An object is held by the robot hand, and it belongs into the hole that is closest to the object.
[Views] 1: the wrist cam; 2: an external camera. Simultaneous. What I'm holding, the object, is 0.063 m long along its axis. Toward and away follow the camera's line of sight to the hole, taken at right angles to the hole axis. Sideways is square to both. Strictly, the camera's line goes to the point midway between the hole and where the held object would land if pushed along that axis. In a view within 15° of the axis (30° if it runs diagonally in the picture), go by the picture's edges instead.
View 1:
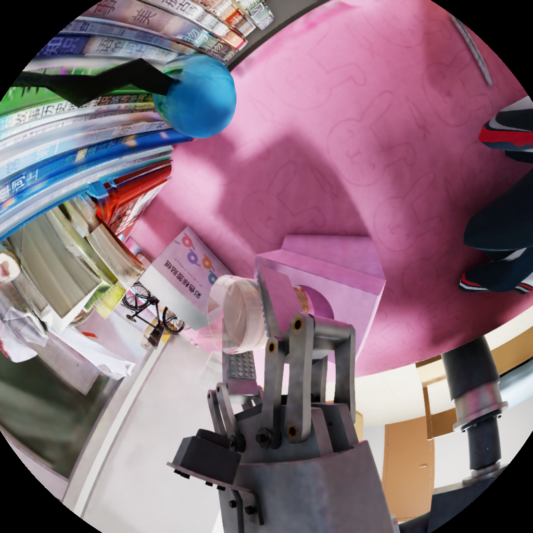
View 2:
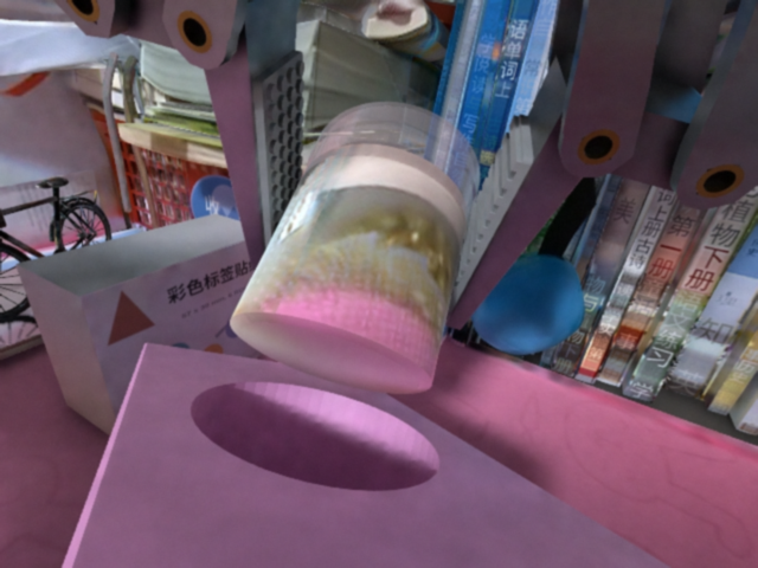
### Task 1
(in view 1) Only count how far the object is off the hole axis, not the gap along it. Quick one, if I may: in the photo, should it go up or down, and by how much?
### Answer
Down, 8.1 mm

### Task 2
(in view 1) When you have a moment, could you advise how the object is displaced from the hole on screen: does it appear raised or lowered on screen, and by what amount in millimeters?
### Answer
Raised, 8.1 mm

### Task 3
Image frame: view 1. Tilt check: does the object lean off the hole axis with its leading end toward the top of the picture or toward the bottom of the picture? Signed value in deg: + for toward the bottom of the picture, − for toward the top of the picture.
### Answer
21.6

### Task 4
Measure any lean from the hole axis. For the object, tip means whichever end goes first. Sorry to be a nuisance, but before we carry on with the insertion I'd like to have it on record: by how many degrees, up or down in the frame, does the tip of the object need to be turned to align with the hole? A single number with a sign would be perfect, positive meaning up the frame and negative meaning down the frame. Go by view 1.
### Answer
+21.6°

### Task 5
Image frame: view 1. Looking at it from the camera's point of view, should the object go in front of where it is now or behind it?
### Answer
front

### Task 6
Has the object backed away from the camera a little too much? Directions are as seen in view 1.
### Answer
Yes

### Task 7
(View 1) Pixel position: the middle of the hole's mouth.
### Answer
(303, 313)

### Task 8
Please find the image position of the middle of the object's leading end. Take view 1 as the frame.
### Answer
(289, 312)

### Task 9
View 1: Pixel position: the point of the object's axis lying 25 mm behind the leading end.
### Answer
(267, 313)

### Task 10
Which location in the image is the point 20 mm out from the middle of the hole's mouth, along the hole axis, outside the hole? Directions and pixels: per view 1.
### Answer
(292, 322)

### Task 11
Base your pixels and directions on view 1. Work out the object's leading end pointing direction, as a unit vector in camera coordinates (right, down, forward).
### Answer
[0.76, 0.12, 0.63]

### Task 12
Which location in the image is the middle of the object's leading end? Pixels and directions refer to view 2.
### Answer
(327, 362)

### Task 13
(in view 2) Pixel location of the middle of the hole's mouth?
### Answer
(319, 420)

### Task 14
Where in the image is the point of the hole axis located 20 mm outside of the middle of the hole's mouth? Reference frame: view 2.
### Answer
(341, 333)

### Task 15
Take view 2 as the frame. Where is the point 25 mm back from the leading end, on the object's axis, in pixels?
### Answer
(357, 277)

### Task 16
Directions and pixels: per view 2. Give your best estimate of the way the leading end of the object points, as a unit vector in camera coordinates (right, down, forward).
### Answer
[-0.28, 0.86, -0.44]

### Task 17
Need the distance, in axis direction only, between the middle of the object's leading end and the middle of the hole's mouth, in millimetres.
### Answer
11.5

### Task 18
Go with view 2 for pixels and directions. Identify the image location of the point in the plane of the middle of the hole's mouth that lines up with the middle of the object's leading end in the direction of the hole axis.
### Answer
(315, 408)

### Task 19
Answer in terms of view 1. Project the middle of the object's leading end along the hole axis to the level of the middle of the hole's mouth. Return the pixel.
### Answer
(296, 308)
